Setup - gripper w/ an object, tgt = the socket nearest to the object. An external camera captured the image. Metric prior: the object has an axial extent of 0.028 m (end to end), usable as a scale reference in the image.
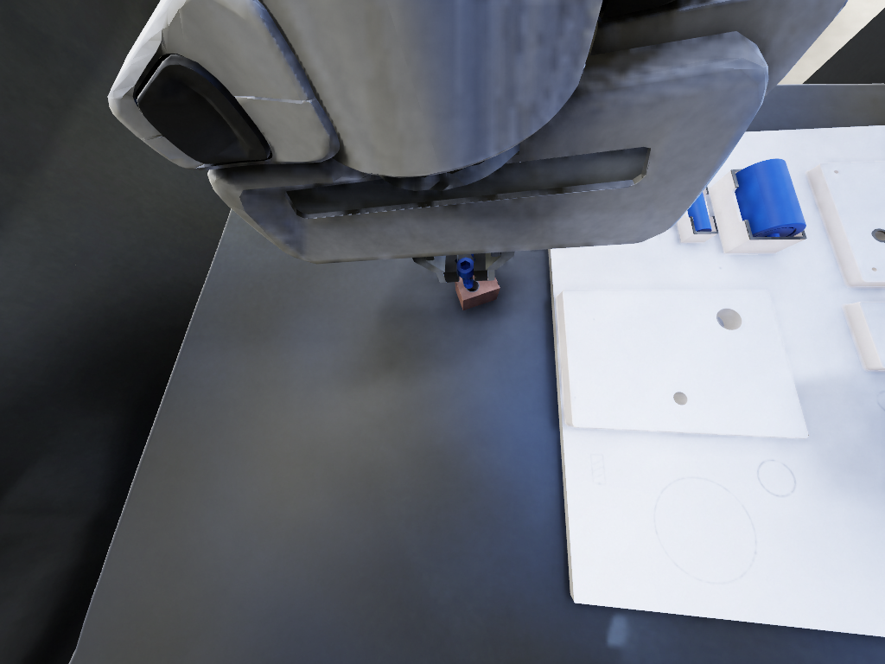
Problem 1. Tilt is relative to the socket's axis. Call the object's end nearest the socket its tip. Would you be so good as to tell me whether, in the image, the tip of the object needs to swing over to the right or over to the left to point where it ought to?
It needs to swing 5° over to the left.
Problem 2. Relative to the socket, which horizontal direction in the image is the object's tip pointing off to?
Right
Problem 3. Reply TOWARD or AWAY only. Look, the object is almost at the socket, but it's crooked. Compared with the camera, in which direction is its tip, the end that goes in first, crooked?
TOWARD
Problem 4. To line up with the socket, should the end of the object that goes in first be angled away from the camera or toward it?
away
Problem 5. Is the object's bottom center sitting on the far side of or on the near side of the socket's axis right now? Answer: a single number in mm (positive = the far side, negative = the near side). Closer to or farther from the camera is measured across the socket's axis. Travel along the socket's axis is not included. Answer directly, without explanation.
0.0
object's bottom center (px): [468, 284]
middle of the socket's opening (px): [472, 285]
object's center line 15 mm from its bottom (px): [467, 274]
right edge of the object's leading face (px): [474, 284]
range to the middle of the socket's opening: 21.5 cm
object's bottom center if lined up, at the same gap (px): [472, 284]
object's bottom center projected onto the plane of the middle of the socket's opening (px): [468, 285]
